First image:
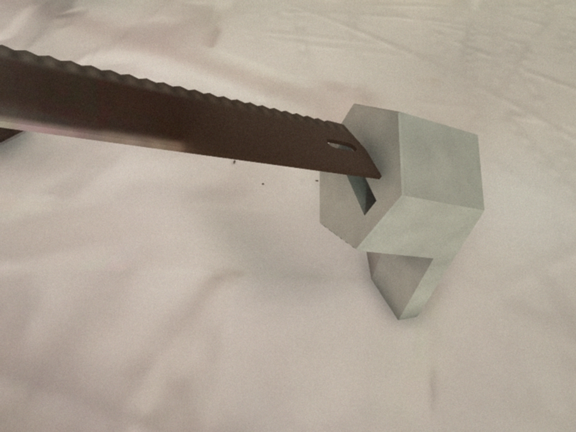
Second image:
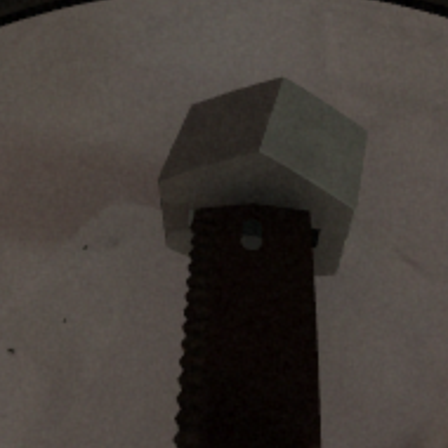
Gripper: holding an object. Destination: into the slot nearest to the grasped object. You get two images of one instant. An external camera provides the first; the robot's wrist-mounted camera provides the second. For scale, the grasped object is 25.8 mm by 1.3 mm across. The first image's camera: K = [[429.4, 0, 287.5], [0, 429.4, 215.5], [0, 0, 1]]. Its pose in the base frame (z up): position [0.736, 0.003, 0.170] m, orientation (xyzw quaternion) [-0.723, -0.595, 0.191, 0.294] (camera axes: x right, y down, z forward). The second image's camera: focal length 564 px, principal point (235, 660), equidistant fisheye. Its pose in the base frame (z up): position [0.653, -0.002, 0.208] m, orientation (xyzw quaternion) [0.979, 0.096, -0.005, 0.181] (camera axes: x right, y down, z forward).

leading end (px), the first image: (365, 151)
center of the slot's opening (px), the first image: (354, 173)
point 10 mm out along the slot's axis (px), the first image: (329, 168)
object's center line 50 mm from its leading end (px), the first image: (226, 125)
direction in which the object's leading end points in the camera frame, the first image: [0.81, 0.04, 0.59]
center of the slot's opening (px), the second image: (253, 227)
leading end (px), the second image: (252, 205)
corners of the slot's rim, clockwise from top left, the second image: (188, 209), (320, 229), (316, 247), (189, 227)
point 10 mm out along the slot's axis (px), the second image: (245, 255)
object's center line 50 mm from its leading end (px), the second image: (249, 376)
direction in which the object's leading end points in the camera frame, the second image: [0.03, -1.00, 0.07]
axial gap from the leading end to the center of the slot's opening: 1.6 mm
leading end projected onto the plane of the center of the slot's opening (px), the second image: (253, 201)
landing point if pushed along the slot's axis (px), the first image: (368, 152)

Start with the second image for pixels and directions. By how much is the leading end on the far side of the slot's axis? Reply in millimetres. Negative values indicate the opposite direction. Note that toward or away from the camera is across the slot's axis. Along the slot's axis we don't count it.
-9.3

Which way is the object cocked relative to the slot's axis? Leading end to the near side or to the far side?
far side

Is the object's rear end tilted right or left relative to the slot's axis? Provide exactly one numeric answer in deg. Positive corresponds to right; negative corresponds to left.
9

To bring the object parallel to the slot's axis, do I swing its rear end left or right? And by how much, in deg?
left, 9°
